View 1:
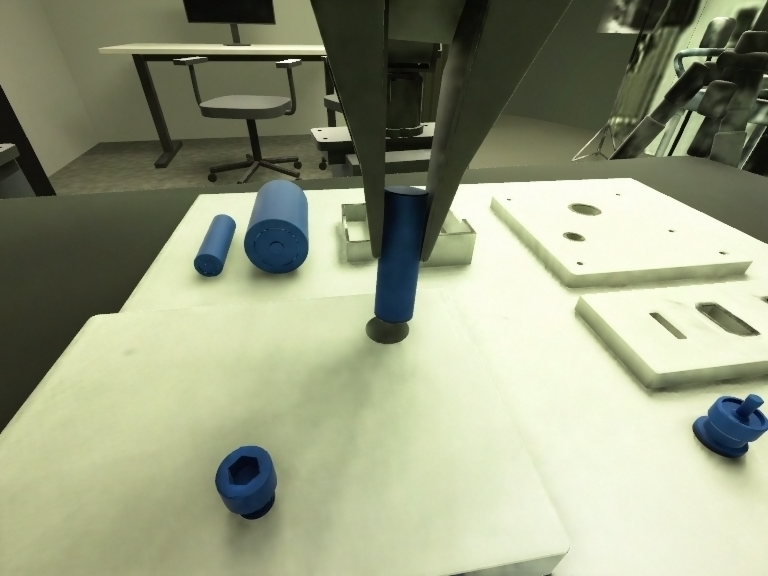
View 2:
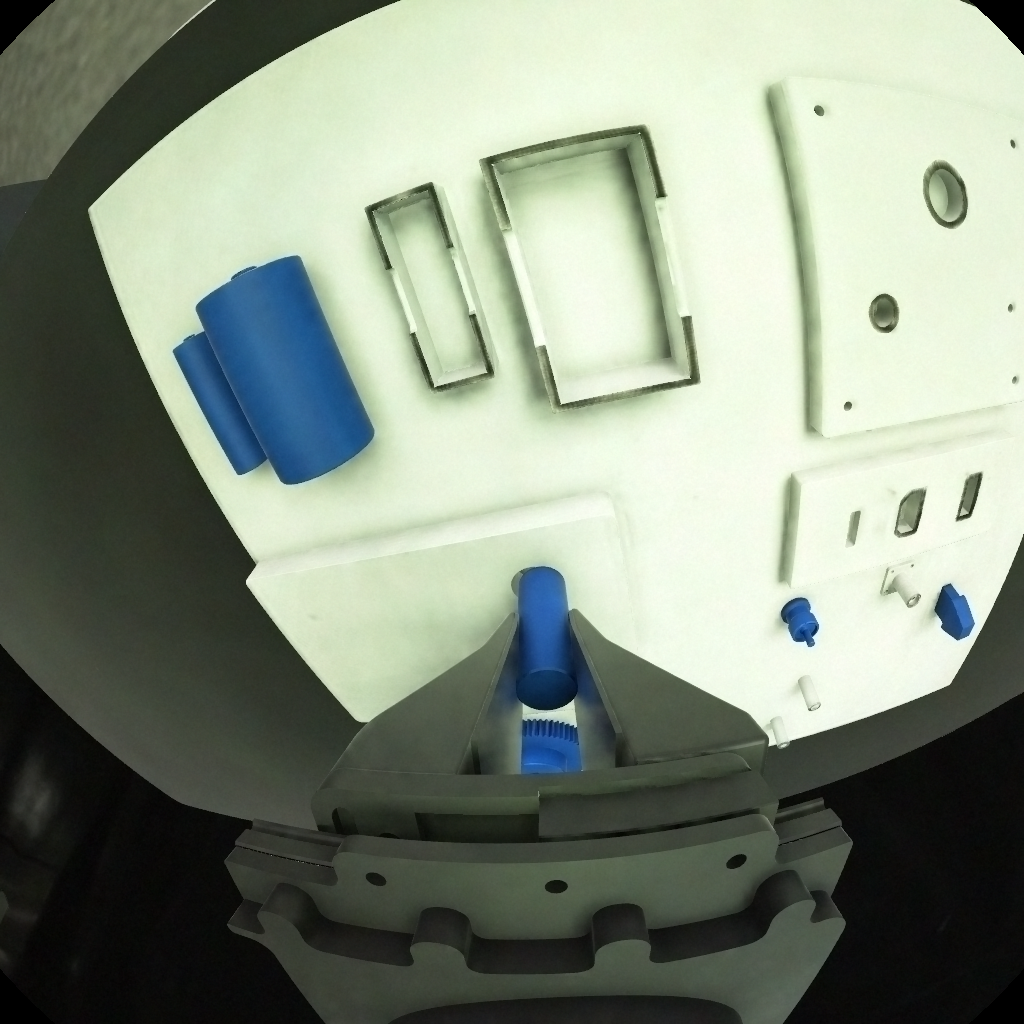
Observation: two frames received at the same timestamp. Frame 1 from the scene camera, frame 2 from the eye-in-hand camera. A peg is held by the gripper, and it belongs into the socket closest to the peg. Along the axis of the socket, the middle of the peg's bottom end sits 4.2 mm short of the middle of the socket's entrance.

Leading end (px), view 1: [393, 314]
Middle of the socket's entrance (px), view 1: [387, 328]
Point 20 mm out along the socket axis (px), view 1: [388, 287]
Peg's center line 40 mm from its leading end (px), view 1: [403, 216]
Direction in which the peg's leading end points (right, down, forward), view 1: [-0.08, 0.90, 0.44]
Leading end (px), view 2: [542, 585]
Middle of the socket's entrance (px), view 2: [536, 586]
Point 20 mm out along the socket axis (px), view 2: [534, 629]
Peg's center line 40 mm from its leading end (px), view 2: [545, 666]
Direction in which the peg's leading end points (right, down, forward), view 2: [0.03, -0.40, 0.92]
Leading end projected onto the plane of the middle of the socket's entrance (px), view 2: [542, 577]
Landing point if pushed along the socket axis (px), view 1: [393, 322]
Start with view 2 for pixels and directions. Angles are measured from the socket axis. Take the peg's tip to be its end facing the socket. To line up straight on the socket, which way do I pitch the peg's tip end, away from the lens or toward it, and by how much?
Toward the lens, 10°
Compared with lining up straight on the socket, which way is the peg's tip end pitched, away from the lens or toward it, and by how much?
Away from the lens, 10°
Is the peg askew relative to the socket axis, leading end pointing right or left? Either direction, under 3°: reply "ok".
ok
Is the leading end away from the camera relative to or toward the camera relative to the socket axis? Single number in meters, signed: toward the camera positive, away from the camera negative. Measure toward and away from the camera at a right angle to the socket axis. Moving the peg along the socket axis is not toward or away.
0.0042
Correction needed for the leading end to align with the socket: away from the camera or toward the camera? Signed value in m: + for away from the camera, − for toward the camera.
0.0042
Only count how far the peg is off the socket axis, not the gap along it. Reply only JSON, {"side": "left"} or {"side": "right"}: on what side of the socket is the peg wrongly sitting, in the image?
{"side": "right"}
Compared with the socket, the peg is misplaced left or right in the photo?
Right
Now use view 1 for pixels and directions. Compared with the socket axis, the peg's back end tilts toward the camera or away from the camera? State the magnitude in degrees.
Away, 10°
